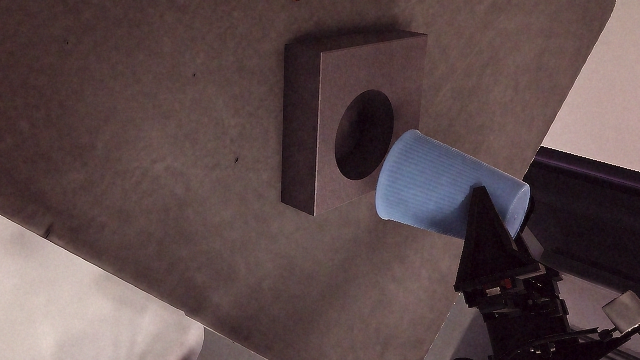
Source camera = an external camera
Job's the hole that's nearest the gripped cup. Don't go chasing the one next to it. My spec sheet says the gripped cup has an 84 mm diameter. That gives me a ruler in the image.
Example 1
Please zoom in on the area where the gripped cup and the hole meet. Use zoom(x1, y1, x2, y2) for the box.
zoom(280, 0, 610, 330)
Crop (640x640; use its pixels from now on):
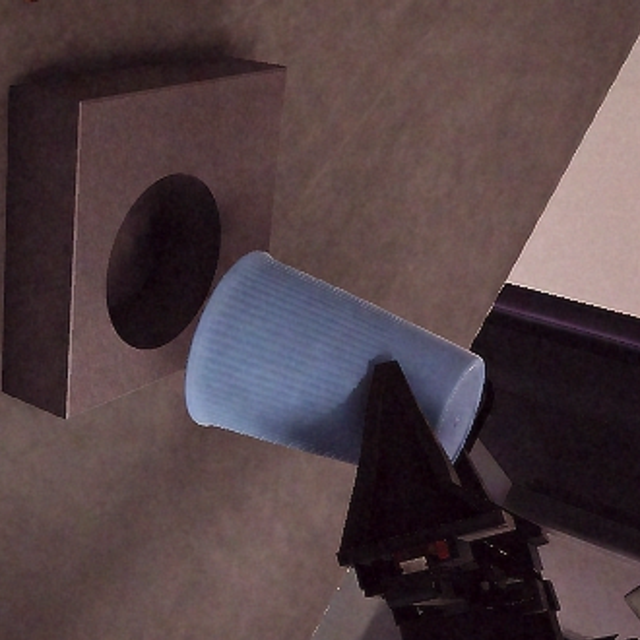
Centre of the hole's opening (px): [166, 262]
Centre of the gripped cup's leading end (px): [232, 338]
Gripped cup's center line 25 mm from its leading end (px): [280, 356]
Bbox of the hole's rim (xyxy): [106, 173, 220, 349]
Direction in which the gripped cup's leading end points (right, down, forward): [-0.81, -0.33, 0.49]
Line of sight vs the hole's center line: 54°
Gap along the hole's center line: 40.4 mm
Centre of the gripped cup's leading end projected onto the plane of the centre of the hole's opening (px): [163, 314]

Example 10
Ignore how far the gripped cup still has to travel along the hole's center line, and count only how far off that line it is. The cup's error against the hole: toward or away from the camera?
Away

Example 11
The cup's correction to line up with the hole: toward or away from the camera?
Toward

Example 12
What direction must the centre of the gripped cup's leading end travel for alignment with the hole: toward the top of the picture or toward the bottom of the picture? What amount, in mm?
23.8 mm up

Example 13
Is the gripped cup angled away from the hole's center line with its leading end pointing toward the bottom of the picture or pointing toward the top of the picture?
Up

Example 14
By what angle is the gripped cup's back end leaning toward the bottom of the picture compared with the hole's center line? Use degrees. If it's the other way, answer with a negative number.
2

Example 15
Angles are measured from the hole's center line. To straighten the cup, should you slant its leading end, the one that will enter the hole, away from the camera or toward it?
away

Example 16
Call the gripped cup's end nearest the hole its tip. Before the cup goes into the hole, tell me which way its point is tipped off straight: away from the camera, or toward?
Toward
